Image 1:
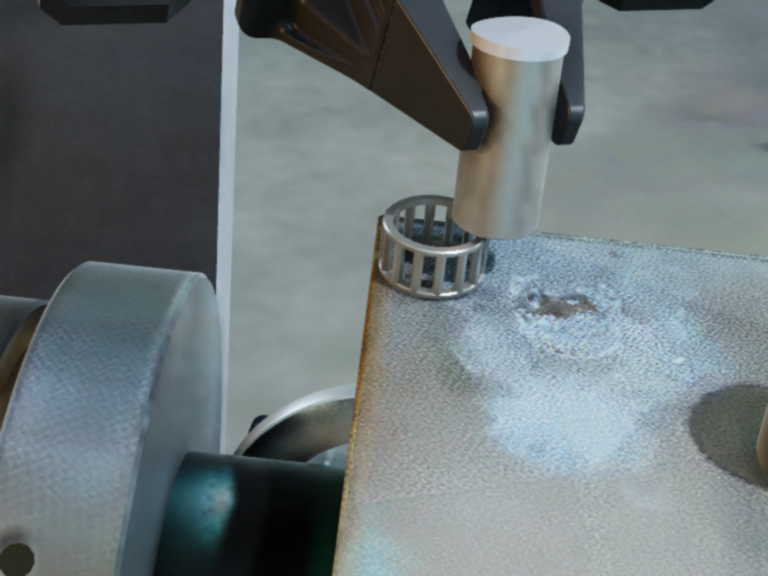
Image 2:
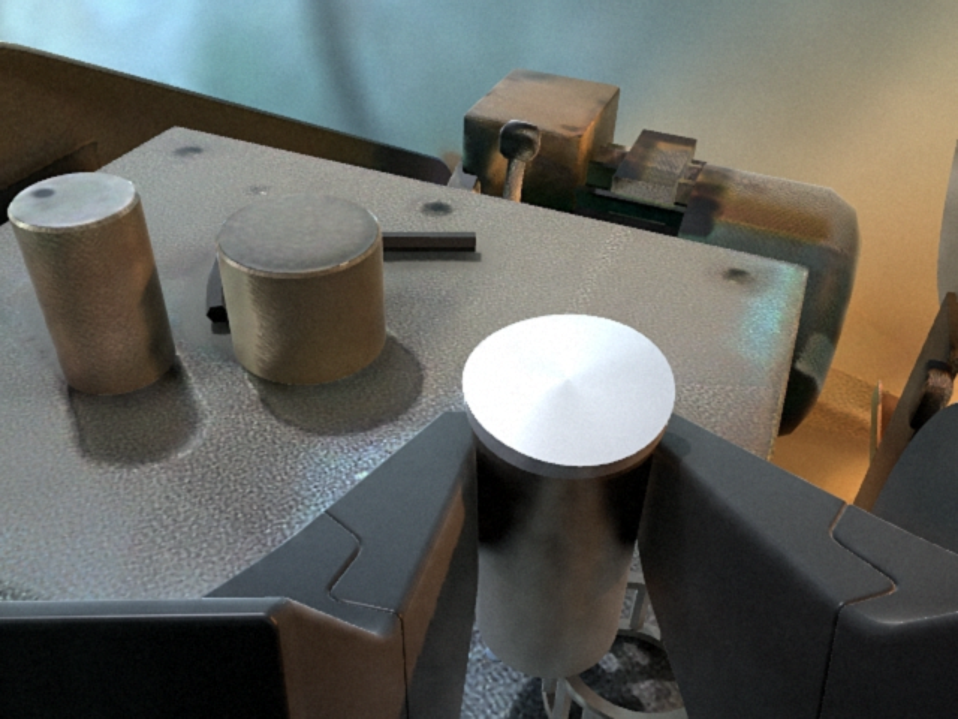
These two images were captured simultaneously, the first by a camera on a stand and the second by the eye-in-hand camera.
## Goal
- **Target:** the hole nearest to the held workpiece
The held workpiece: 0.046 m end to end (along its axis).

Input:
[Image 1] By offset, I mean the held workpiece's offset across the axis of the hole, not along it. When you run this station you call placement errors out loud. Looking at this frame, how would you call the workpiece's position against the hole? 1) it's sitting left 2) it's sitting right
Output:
2
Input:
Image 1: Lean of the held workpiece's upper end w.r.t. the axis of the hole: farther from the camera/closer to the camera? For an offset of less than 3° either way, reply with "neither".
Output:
Farther
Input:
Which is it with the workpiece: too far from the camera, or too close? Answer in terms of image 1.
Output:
Too far from the camera, 1.7 mm.
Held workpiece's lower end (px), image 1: (494, 221)
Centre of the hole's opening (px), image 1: (437, 222)
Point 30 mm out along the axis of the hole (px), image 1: (450, 106)
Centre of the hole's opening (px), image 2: (639, 643)
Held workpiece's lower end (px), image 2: (546, 612)
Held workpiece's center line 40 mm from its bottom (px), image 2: (564, 417)
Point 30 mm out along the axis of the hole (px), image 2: (678, 491)
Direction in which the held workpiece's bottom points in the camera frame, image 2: [0.01, 0.72, 0.69]
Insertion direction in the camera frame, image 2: [-0.04, 0.78, 0.62]
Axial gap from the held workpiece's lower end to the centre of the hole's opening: 1.1 mm
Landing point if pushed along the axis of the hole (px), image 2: (546, 617)
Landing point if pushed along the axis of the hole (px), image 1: (493, 225)
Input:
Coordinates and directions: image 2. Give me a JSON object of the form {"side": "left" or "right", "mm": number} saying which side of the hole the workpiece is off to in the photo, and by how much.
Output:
{"side": "left", "mm": 13.1}
